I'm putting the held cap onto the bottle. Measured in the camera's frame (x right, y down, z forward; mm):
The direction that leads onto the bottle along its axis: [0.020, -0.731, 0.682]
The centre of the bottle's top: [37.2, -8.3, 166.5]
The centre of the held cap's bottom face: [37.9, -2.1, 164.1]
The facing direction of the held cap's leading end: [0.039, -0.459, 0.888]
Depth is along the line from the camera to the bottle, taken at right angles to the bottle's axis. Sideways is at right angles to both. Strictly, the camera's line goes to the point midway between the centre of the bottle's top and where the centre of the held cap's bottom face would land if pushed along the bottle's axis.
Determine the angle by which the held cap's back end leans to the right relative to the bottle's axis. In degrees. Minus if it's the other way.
+4
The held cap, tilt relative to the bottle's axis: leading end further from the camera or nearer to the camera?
Further
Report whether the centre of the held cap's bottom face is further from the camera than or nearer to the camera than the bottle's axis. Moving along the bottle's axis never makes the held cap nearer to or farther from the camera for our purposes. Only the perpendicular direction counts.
Further
